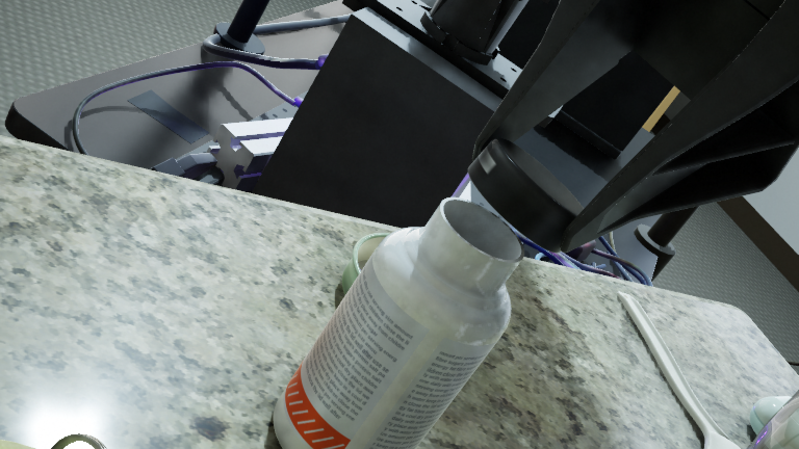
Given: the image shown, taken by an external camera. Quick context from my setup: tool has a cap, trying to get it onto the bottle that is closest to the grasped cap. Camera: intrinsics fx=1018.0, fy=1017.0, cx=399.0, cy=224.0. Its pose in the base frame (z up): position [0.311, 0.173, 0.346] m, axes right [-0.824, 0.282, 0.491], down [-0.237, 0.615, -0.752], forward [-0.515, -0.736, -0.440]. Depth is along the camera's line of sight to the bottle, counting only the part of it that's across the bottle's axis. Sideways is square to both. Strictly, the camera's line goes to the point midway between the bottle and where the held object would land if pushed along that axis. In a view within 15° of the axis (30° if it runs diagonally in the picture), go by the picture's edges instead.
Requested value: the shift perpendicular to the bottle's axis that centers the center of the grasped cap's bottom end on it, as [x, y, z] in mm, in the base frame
[9.2, 3.9, 0.0]
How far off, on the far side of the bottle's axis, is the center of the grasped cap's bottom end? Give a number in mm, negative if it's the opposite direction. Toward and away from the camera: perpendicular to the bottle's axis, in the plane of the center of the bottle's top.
8.8
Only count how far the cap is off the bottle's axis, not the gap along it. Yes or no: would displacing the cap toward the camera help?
Yes
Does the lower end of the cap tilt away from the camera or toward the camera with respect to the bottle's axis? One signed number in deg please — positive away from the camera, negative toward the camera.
-10
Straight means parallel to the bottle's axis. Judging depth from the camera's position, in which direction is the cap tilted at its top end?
Away from the camera's position
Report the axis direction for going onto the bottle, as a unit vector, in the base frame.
[0.00, 0.00, -1.00]
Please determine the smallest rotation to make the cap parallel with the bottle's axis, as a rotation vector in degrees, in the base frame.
[-3, 12, 0]
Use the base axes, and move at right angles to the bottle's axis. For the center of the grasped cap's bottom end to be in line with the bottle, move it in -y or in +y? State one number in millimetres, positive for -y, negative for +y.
-3.9
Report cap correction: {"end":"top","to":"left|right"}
{"end":"top","to":"left"}
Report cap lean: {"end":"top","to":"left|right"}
{"end":"top","to":"right"}
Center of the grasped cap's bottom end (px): (513, 209)
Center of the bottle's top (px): (482, 229)
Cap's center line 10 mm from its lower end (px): (534, 187)
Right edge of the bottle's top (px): (523, 258)
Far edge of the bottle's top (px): (494, 213)
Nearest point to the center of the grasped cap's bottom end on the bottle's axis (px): (496, 210)
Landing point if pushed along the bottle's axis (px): (500, 228)
